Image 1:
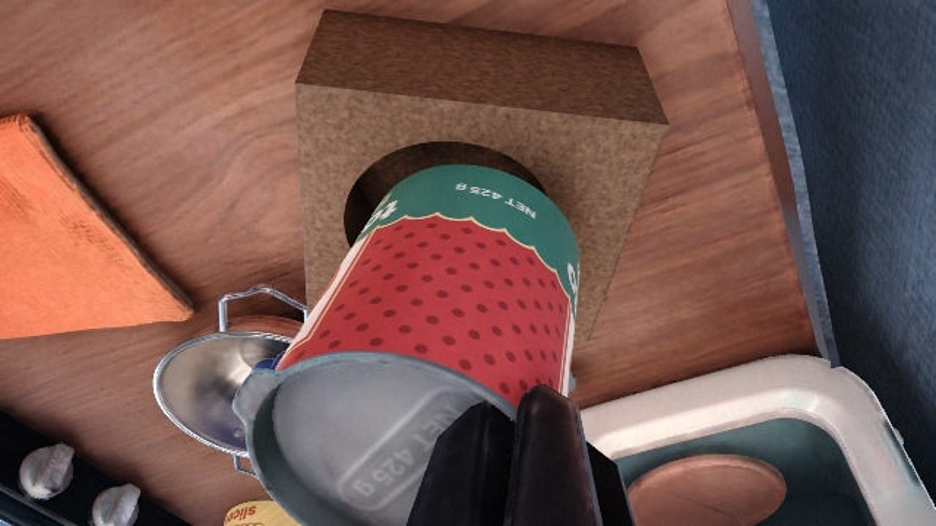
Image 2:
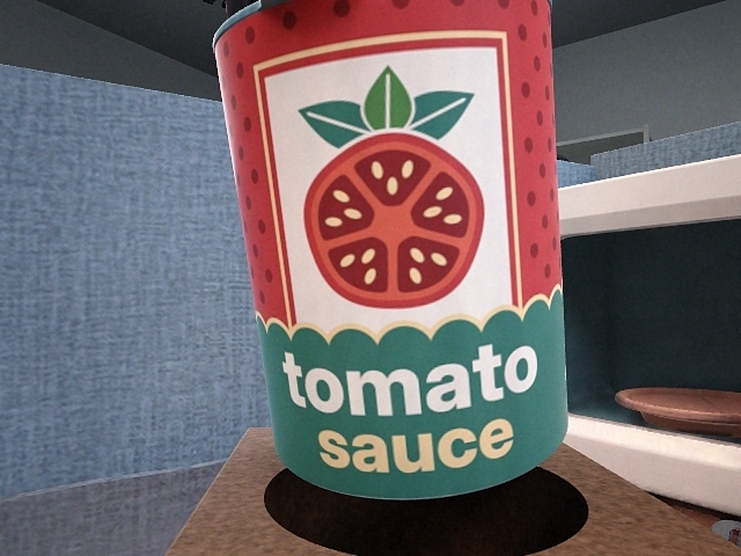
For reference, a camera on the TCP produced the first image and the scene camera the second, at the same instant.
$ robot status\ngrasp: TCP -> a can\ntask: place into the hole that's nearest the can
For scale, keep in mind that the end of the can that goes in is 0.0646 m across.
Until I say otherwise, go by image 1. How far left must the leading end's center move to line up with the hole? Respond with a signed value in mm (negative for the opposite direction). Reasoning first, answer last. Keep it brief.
Leading end at (472, 260), hole at (448, 229)
Gap along the axis ≈ 12.8 mm
Pushed straight in, it lands at (471, 232)
Its miss has a component of 23.1 px right
Scale that way ≈ 3.18 px/mm
Offset = 23.1 / 3.18 = 7.3 mm
Final answer: 7.3
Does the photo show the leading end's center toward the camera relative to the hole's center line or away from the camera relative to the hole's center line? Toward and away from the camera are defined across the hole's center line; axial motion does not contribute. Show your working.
Image 1: leading end at (472, 260), hole at (448, 229)
Image 2: leading end at (416, 417), hole at (420, 486)
Let g be the gap along the axis, d the offset away from image 1's camera, and s the offset to the right in image 1
s ≈ 7.3 mm
In image 1 it looks 8.9 mm out along the axis: 0.64 g + 0.77 d - 0.02 s = 8.9
In image 2 it looks 14.5 mm out along the axis: 0.95 g + 0.09 d + 0.31 s = 14.5
Solving: g = 12.8 mm, d = 1.1 mm
Final answer: Away
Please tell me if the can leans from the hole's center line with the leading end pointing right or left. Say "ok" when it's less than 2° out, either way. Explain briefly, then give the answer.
Leading end at (472, 260)
50 mm back along its center line: (433, 372)
If it were straight, that would be at (472, 396)
The difference has a component of 39.0 px left
At about 4.11 px/mm, that's 39.0 / 4.11 = 9.5 mm
Its rear end leans asin(9.5 / 50) = 11° that way, so its leading end points right
Final answer: Right
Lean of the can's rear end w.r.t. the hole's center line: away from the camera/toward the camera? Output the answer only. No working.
Toward
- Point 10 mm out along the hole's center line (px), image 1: (448, 250)
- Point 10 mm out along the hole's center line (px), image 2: (420, 438)
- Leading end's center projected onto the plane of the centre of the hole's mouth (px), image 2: (416, 475)
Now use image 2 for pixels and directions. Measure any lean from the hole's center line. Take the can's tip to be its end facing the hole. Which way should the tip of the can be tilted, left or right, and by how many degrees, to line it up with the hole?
Left, 5 degrees
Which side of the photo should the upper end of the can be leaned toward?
The right.
